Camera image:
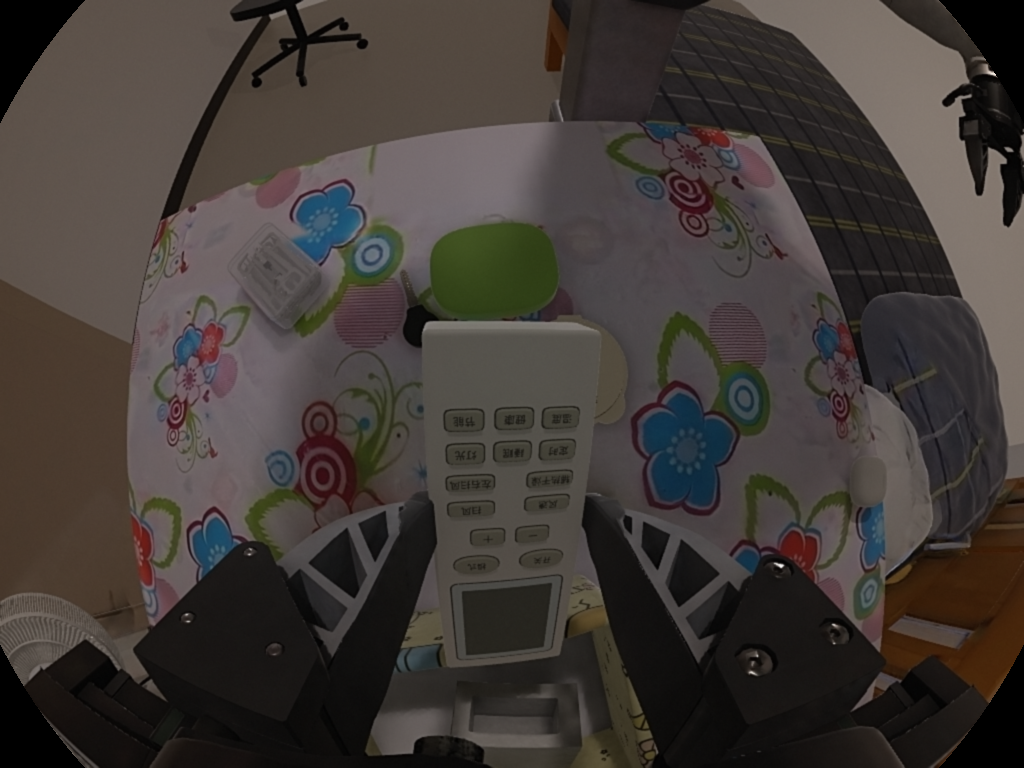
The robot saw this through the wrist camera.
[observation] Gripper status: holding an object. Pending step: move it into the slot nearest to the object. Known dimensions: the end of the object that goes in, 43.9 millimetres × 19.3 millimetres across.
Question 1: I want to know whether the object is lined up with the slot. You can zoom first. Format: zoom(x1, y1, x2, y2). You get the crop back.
zoom(130, 138, 760, 768)
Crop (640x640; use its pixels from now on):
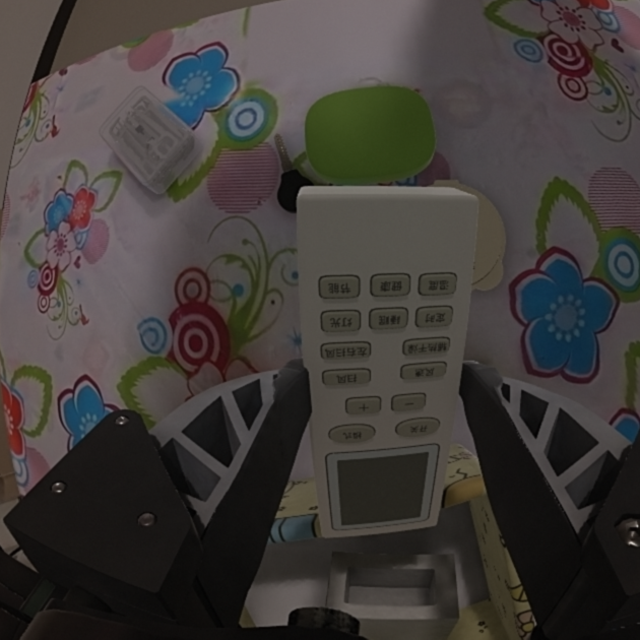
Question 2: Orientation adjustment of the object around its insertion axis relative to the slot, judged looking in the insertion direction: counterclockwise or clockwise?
clockwise
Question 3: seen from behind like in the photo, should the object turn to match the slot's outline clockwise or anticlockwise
clockwise
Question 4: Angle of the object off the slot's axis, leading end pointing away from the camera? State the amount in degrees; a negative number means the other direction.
-6
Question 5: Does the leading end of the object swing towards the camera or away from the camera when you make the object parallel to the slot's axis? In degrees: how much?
Away, 6°
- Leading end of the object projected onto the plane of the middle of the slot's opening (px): [376, 586]
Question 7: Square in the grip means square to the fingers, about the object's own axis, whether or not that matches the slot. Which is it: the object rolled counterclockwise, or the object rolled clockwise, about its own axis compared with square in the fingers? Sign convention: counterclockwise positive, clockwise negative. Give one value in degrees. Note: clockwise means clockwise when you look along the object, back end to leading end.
10
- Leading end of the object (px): [376, 516]
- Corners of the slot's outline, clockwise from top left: [347, 566], [434, 568], [436, 605], [343, 603]
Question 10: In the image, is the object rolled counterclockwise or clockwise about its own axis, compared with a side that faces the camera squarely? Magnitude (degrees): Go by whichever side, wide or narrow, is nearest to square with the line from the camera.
Counterclockwise, 10°
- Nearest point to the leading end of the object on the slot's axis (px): [396, 516]
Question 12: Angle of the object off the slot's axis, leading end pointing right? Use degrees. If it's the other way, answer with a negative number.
0
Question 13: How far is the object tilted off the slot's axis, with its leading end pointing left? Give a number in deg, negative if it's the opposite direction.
0
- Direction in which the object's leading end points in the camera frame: [-0.03, 0.96, 0.26]
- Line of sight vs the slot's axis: 21°
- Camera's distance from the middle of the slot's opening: 24.3 cm
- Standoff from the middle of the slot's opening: 82.0 mm
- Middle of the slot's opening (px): [390, 587]
